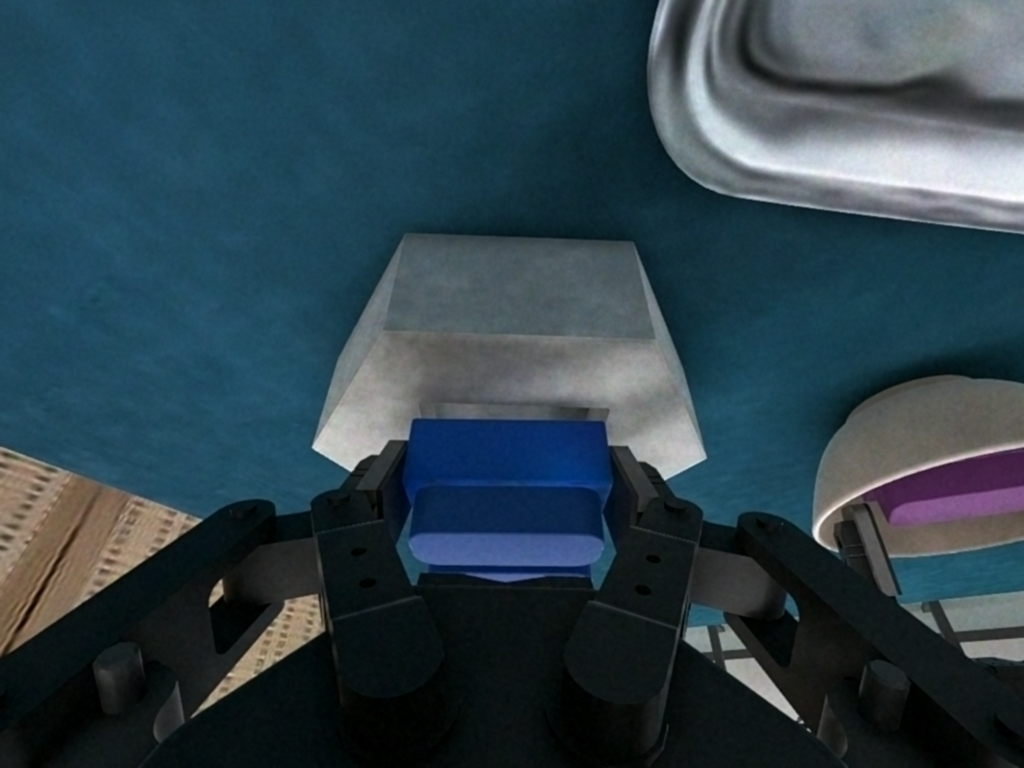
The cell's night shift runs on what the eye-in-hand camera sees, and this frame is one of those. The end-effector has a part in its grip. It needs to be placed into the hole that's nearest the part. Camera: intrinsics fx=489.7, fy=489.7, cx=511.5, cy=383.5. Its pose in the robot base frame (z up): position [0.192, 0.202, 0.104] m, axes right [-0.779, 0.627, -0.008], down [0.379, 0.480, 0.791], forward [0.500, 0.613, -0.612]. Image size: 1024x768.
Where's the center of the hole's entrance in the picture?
[511, 454]
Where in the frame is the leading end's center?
[508, 466]
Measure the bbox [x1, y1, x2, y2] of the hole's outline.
[418, 402, 610, 493]
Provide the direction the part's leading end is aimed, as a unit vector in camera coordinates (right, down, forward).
[0.01, -0.78, 0.63]
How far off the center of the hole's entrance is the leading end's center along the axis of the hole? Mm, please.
9 mm
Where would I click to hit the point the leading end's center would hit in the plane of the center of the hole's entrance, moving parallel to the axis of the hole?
[509, 445]
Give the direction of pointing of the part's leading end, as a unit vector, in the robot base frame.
[0.01, 0.02, -1.00]
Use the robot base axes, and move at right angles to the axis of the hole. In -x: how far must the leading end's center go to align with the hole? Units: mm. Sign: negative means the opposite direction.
-3
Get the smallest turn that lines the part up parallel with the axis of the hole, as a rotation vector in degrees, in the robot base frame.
[-1, 0, 0]
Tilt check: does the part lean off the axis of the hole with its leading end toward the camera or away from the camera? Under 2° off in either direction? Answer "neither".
neither
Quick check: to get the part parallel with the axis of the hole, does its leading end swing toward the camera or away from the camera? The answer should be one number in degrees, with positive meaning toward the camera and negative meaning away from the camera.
1
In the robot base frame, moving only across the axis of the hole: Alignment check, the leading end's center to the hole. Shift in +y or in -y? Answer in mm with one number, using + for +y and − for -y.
5
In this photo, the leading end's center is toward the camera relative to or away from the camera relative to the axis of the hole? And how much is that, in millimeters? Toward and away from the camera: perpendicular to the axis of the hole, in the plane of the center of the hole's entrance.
6 mm toward
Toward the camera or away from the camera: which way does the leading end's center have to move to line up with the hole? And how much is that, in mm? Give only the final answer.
6 mm away
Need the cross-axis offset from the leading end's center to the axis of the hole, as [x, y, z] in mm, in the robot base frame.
[3.3, 5.4, 0.0]
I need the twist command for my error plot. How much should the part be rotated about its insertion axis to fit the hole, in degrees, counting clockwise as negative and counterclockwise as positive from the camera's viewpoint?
-2°
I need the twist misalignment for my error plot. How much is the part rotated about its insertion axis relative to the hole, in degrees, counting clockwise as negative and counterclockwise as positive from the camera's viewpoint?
2°
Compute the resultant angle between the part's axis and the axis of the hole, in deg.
1
